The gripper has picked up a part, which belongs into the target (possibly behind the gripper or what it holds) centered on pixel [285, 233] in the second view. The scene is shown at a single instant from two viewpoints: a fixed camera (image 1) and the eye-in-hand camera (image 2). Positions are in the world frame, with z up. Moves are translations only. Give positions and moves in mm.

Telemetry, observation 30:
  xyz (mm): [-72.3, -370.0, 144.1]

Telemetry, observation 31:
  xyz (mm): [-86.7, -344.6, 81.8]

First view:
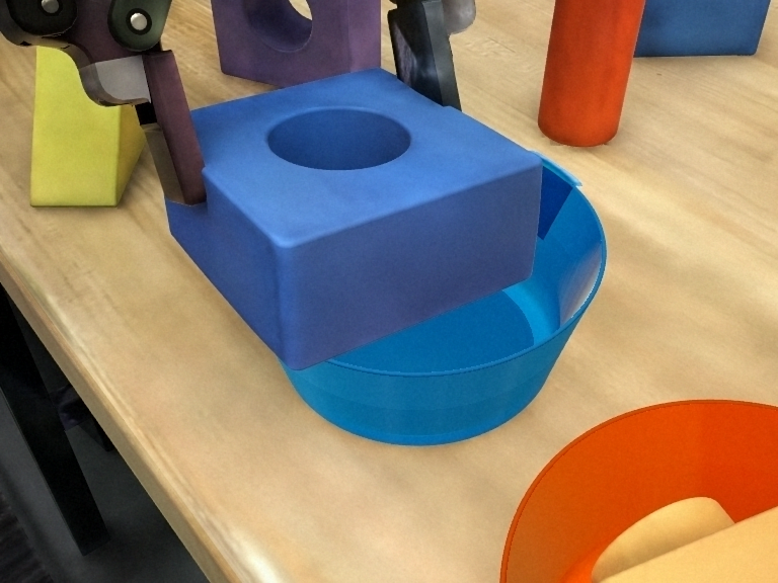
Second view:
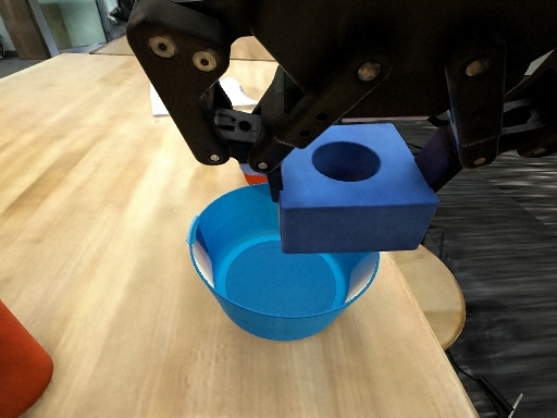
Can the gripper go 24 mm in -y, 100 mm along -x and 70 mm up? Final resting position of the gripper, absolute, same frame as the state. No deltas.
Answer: [-186.7, -368.6, 151.8]
